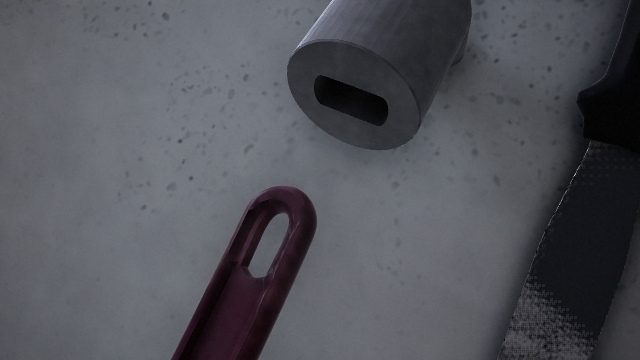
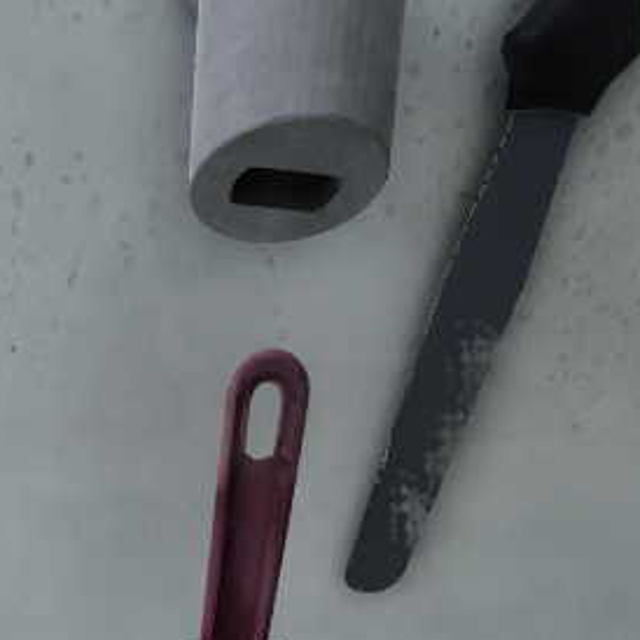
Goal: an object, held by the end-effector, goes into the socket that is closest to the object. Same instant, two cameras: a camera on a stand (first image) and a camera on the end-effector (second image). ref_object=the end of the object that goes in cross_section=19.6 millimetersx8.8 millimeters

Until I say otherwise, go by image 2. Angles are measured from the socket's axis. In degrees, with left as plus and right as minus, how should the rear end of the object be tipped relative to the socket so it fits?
-3°
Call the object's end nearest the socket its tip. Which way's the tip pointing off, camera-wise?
Toward the camera.
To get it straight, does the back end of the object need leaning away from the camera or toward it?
Toward the camera
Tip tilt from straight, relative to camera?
14° toward the camera.
